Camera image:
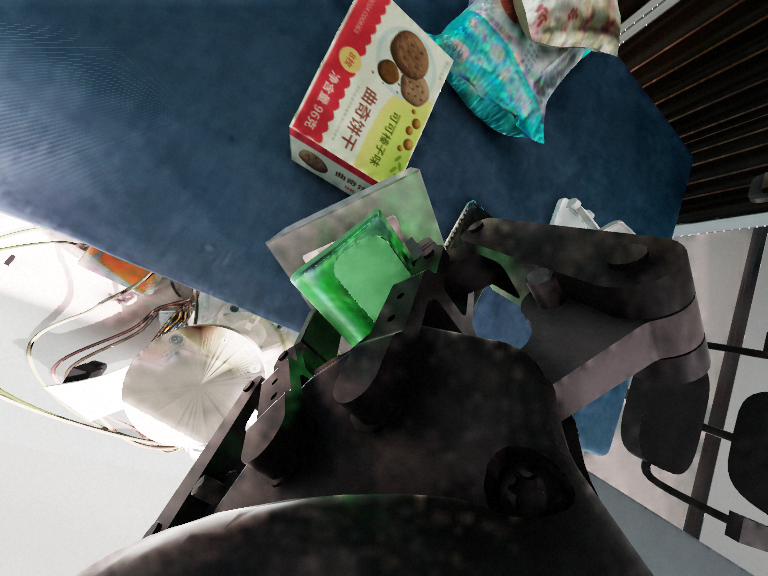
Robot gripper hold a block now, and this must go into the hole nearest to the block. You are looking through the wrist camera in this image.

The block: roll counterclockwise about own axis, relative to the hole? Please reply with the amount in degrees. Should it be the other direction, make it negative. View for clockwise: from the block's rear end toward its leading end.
12
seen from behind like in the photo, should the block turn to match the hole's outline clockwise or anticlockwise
clockwise
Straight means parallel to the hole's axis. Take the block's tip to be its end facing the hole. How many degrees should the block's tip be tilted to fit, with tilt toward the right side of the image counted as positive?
-2°
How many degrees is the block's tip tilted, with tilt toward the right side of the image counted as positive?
2°
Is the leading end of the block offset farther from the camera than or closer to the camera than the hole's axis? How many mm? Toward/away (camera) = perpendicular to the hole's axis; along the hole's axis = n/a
closer, 5 mm
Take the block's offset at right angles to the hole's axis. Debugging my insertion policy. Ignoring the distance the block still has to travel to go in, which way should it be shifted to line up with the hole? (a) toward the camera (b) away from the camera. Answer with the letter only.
b
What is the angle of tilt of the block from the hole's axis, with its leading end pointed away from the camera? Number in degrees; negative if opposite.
7
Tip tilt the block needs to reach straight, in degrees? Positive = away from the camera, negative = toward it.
-7°
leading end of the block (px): [370, 283]
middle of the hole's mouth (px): [370, 282]
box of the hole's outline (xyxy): [301, 213, 432, 335]
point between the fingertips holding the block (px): [370, 288]
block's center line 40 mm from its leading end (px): [366, 312]
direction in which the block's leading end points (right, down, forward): [-0.01, -0.36, 0.93]
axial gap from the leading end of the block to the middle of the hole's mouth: 13 mm
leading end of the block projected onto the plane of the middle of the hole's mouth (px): [370, 275]
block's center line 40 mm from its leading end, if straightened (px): [368, 320]
